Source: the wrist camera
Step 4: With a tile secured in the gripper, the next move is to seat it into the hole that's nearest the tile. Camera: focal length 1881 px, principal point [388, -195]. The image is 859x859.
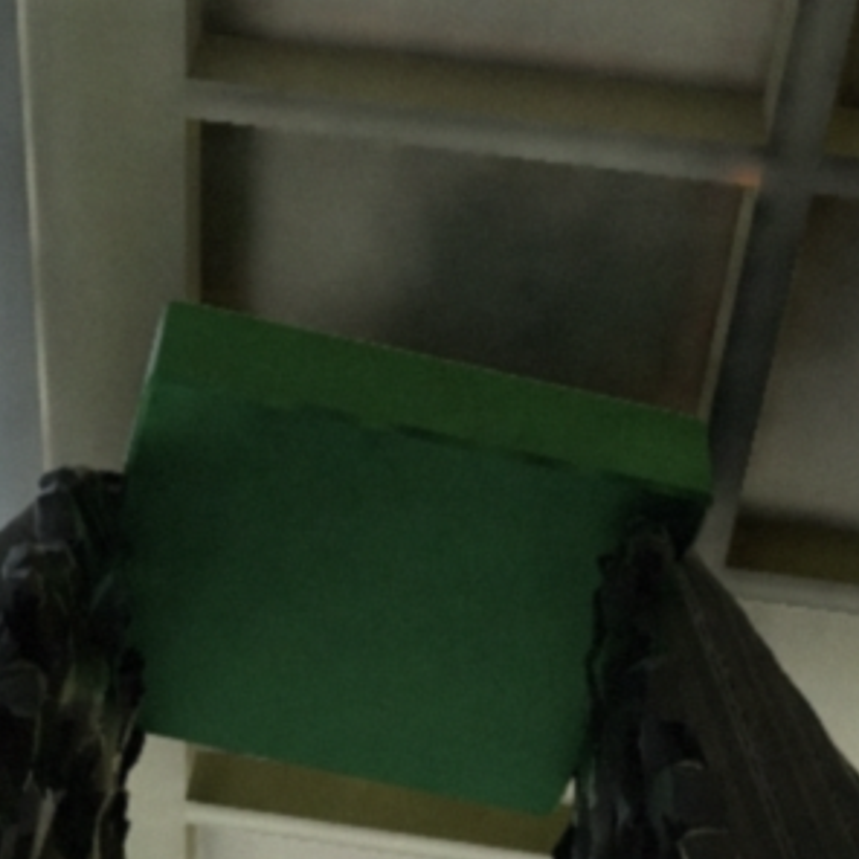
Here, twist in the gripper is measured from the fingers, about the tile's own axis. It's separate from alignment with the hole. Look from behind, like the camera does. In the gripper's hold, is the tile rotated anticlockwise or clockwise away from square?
It's rotated clockwise by 11 degrees.

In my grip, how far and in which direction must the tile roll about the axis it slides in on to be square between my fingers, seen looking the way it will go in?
11° counterclockwise

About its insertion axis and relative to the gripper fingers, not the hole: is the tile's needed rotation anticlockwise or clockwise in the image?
anticlockwise

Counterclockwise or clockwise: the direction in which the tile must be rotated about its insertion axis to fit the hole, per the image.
counterclockwise

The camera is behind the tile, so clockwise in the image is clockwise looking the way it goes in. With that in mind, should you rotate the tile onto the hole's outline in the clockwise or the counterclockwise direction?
Rotate it in the counterclockwise direction.

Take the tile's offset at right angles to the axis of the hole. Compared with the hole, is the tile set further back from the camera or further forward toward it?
Further back

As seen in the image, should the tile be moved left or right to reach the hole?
Right

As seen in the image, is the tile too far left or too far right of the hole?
Too far left

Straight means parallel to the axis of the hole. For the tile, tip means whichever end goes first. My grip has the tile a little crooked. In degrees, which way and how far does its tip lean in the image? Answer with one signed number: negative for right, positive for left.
3°

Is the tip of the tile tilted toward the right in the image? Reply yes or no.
no

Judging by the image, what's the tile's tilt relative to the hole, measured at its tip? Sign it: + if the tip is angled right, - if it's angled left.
-3°
